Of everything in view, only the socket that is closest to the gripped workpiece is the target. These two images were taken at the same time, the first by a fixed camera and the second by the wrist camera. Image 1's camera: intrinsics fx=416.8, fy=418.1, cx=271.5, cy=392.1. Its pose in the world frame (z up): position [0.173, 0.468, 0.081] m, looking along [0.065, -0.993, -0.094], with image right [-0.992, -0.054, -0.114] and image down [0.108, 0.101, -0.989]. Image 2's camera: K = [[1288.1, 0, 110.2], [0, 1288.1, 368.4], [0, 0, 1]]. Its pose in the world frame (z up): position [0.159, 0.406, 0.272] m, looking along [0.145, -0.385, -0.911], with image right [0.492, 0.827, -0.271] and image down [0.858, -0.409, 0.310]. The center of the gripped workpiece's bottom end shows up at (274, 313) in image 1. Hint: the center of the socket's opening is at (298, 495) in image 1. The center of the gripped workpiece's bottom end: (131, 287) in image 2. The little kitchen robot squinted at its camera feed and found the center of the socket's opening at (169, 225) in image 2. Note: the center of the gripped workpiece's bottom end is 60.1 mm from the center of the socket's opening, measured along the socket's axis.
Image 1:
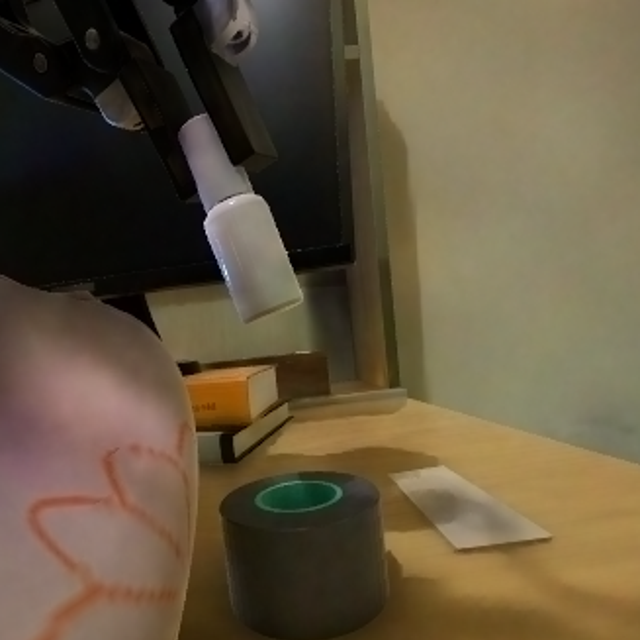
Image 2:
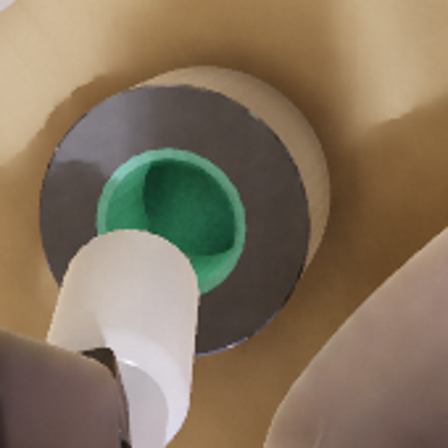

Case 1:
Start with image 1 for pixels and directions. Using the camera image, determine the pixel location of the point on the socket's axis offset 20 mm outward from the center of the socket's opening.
(291, 437)
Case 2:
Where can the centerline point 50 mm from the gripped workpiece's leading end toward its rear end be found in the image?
(209, 151)
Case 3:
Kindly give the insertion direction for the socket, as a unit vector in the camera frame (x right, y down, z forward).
[0.11, 0.99, 0.09]
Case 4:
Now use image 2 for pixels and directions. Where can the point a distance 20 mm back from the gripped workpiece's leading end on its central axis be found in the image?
(119, 355)
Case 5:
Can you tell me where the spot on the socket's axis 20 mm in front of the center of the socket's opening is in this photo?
(144, 248)
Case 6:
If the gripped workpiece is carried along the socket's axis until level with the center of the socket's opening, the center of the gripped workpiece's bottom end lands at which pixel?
(212, 208)
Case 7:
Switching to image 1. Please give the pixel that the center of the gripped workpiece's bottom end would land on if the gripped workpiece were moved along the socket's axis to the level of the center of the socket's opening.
(295, 505)
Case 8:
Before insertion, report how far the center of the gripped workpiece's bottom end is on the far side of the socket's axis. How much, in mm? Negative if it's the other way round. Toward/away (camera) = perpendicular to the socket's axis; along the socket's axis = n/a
-9.1
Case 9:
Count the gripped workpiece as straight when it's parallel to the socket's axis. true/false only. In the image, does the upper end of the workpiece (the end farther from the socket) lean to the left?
true
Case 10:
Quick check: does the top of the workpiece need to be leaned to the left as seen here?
No.
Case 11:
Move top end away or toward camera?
away
